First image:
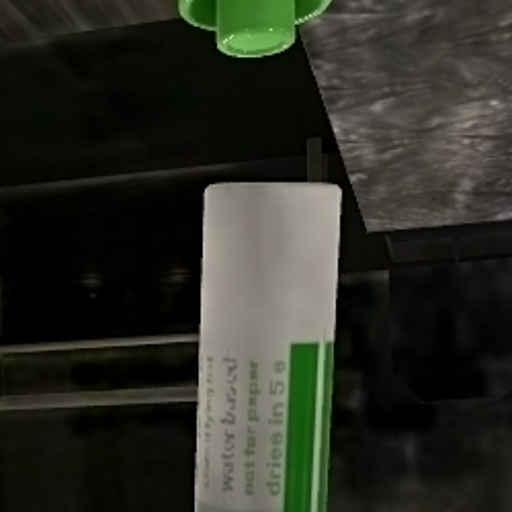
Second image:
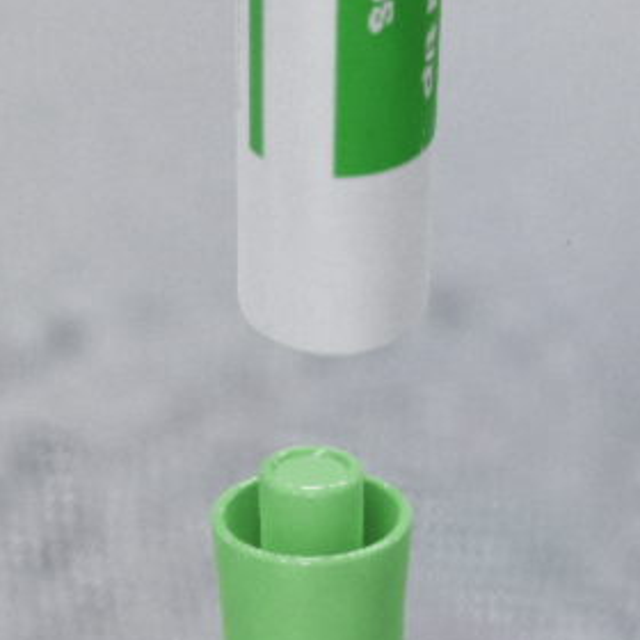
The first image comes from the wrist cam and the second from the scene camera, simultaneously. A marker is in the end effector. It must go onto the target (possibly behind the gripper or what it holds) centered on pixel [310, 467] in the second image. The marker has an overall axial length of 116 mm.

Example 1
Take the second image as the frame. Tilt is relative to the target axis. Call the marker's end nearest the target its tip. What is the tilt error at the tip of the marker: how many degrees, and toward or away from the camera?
11° away from the camera
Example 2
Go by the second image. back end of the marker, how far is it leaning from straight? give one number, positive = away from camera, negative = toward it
-11°
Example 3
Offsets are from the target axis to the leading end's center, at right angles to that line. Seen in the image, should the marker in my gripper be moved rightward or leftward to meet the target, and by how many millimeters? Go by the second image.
Leftward, 2.1 mm
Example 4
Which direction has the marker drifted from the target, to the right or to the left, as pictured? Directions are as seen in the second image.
It has drifted to the right.
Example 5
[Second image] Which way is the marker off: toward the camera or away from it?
Toward the camera, 0.7 mm.
